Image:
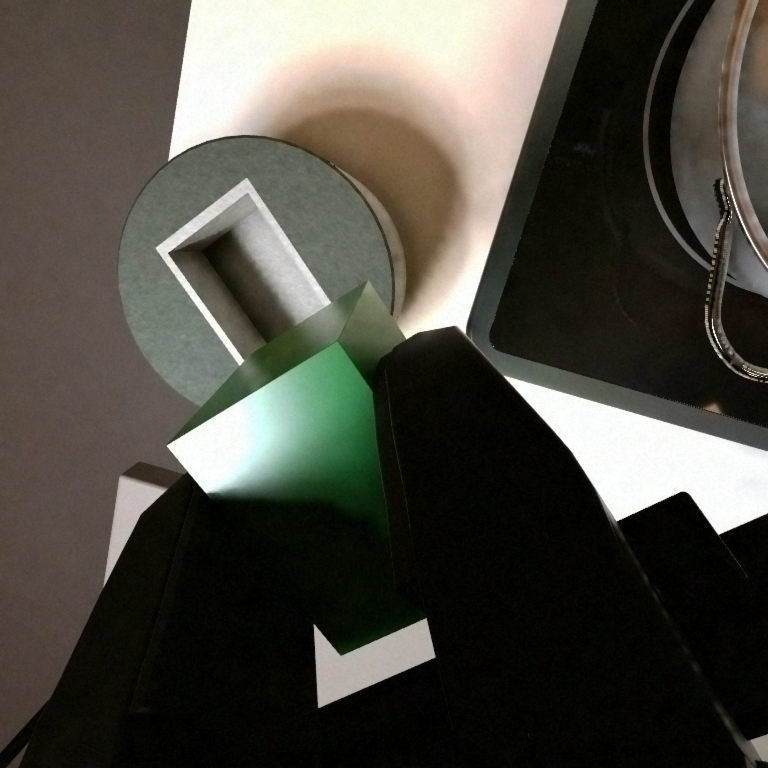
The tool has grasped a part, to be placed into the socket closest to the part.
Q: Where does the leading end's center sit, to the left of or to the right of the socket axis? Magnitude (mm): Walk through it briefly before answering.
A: Leading end at [366, 404], socket at [252, 288]
Gap along the axis ≈ 46.2 mm
Pushed straight in, it lands at [389, 354]
Its miss has a component of 135.6 px to the right
Scale that way ≈ 3.73 px/mm
Offset = 135.6 / 3.73 = 36.4 mm
So: right, 36.4 mm

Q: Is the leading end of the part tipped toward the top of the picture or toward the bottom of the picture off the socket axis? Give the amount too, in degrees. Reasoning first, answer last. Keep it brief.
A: Leading end at [366, 404]
30 mm back along its center line: [346, 489]
If it were straight, that would be at [338, 467]
The difference has a component of 22.6 px toward the bottom of the picture
At about 6.82 px/mm, that's 22.6 / 6.82 = 3.3 mm
Its tail end leans asin(3.3 / 30) = 6° that way, so its leading end points toward the top of the picture
So: up, 6°

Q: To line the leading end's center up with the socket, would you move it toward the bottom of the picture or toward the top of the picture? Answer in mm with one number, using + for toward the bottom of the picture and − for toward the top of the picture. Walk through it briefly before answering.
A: Leading end at [366, 404], socket at [252, 288]
Gap along the axis ≈ 46.2 mm
Pushed straight in, it lands at [389, 354]
Its miss has a component of 63.3 px toward the bottom of the picture
Scale that way ≈ 3.78 px/mm
Offset = 63.3 / 3.78 = 16.7 mm
So: -16.7

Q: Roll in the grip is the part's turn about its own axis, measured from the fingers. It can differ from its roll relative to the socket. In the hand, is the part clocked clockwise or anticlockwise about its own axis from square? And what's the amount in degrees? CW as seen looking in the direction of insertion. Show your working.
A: Across its leading end, its midline runs from [307, 317] to [420, 482]
Square in the fingers, that would run from [305, 319] to [422, 481]
So it's rolled about 1° clockwise
So: clockwise, 1°

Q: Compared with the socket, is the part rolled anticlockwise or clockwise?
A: clockwise

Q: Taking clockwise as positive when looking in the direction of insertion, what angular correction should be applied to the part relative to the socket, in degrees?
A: -2°

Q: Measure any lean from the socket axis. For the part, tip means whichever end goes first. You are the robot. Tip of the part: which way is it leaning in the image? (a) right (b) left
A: b
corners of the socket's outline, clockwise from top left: [167, 253], [247, 192], [336, 324], [256, 377]
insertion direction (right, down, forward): [0.10, -0.25, 0.96]
